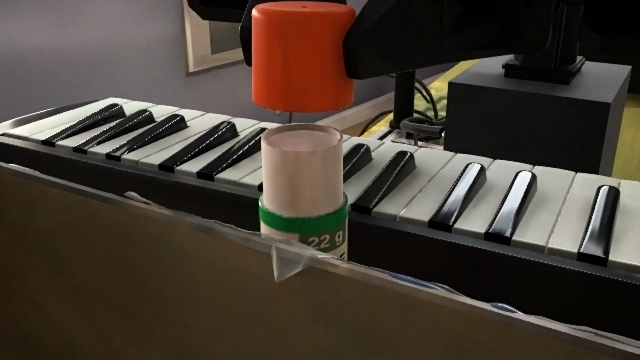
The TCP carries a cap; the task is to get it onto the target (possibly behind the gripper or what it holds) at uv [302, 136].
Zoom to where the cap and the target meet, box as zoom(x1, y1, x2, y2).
zoom(180, 0, 430, 250)
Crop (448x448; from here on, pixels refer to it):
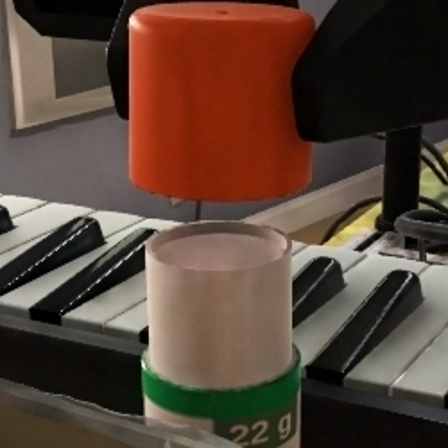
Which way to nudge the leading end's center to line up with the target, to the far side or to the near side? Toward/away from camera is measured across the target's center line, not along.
Far side
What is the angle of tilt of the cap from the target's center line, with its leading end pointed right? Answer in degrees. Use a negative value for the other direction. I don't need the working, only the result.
-2
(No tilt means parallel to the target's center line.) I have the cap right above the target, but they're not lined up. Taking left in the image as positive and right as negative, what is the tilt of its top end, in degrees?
-2°
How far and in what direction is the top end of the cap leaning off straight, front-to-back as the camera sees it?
3° away from the camera
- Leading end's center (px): (220, 179)
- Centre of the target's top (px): (218, 244)
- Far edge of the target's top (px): (218, 220)
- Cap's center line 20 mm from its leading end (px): (222, 35)
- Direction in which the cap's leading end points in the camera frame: [-0.02, 0.94, 0.35]
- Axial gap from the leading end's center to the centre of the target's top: 13.7 mm
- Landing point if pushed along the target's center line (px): (222, 268)
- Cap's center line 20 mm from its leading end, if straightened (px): (218, 37)
